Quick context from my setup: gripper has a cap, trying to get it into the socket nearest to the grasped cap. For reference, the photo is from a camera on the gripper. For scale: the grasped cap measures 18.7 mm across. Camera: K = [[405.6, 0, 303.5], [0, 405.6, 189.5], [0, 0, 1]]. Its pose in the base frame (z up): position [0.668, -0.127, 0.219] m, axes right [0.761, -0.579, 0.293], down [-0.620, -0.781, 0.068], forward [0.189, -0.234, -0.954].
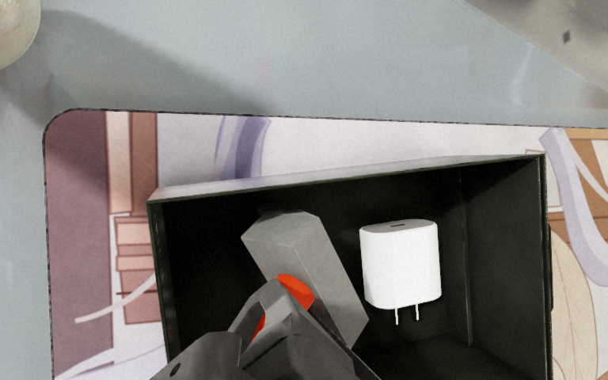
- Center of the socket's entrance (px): [295, 289]
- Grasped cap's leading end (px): [295, 288]
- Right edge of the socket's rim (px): [312, 304]
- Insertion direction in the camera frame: [0.57, -0.59, 0.57]
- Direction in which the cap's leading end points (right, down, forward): [0.52, -0.64, 0.57]
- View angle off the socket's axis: 67°
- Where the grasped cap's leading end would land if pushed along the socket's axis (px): [296, 287]
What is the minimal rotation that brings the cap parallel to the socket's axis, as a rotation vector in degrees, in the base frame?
[-1, -1, -3]
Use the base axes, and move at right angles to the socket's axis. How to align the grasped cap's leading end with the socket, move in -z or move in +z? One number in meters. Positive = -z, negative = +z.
0.0022
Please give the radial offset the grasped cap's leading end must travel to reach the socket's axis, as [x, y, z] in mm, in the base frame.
[-1.0, -1.3, -2.2]
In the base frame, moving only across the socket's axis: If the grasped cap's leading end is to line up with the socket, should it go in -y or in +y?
-y
